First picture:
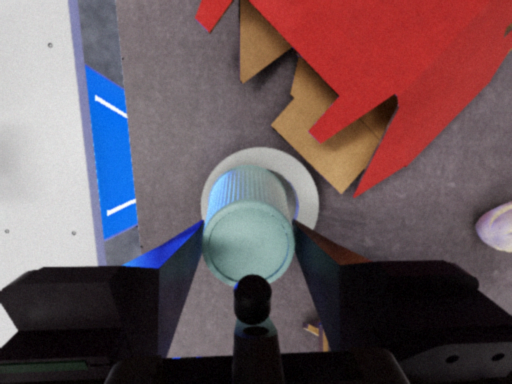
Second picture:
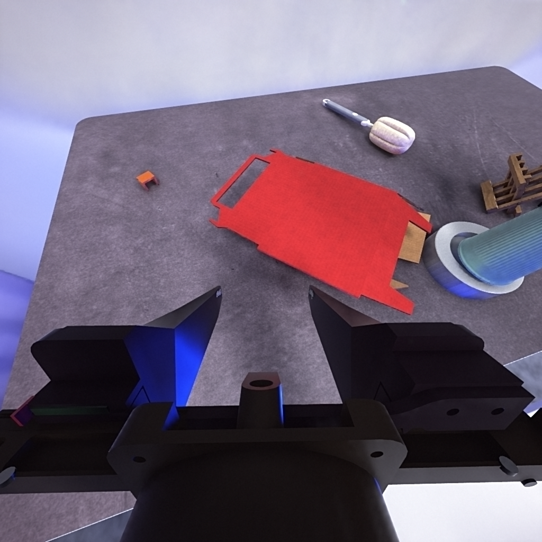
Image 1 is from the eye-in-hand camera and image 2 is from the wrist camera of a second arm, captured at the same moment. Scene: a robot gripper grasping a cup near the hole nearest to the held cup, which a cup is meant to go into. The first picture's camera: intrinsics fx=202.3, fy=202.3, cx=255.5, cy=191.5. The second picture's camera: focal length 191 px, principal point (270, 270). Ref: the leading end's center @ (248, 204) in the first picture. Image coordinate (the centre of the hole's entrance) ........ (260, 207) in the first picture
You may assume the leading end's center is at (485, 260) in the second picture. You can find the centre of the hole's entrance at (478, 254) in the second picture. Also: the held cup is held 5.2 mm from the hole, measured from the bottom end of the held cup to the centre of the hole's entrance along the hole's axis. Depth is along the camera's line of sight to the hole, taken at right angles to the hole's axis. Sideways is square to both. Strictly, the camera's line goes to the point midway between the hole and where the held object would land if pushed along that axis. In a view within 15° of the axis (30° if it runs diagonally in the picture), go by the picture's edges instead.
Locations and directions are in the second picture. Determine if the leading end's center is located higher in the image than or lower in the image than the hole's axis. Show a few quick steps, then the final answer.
Leading end at (485, 260), hole at (478, 254)
Gap along the axis ≈ 5.2 mm
Pushed straight in, it lands at (481, 262)
Its miss has a component of 9.3 px toward the bottom of the picture
Scale that way ≈ 0.72 px/mm
Offset = 9.3 / 0.72 = 12.9 mm
Answer: Lower
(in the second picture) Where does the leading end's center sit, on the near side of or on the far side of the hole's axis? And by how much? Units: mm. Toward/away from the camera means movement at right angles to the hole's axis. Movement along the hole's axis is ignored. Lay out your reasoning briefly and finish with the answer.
Leading end at (485, 260), hole at (478, 254)
Gap along the axis ≈ 5.2 mm
Pushed straight in, it lands at (481, 262)
Its miss has a component of 3.5 px to the near side
Scale that way ≈ 0.5 px/mm
Offset = 3.5 / 0.5 = 7.0 mm
Answer: Near side, 7.0 mm
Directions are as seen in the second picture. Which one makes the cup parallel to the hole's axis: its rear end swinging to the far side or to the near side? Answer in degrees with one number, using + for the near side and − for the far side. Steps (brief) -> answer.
If it were straight, the cup would be seen about 55° from end-on
It's seen about 58° from end-on
Its rear end leans 58 - 55 = 3° to the far side, so its leading end points to the near side
Answer: 3
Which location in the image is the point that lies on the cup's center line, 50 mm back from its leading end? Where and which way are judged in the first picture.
(248, 217)
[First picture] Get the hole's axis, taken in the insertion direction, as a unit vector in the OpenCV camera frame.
[-0.04, -0.11, 0.99]
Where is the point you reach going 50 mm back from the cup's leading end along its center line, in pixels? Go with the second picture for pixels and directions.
(525, 242)
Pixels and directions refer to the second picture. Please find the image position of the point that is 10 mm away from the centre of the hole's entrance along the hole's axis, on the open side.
(484, 250)
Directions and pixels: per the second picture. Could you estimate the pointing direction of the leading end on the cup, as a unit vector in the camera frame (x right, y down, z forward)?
[-0.07, 0.44, 0.90]
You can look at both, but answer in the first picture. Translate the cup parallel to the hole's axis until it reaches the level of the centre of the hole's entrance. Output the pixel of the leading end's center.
(248, 203)
